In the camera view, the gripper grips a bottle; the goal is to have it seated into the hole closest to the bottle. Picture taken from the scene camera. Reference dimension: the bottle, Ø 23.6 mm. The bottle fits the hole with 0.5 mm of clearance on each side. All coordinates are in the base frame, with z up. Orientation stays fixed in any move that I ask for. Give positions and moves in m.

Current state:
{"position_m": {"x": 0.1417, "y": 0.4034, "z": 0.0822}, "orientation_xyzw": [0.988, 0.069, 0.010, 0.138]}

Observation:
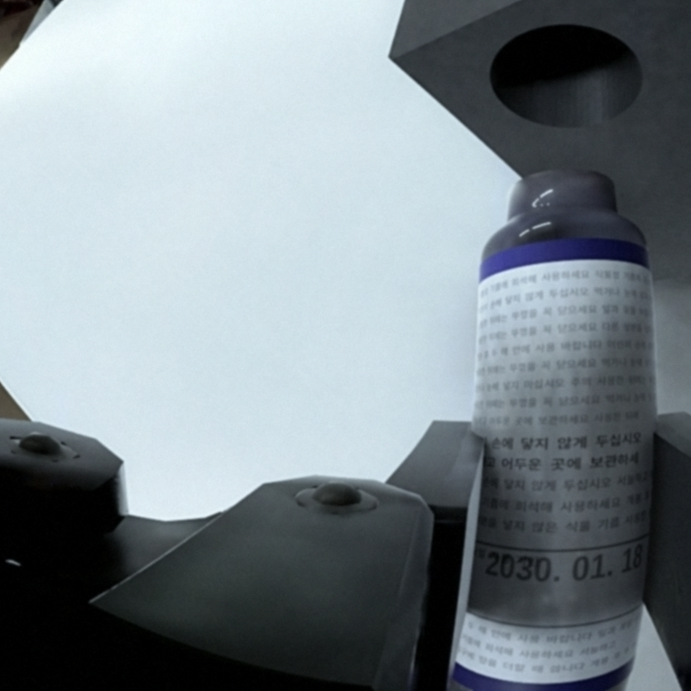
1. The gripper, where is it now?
{"x": 0.1417, "y": 0.4034, "z": 0.0822}
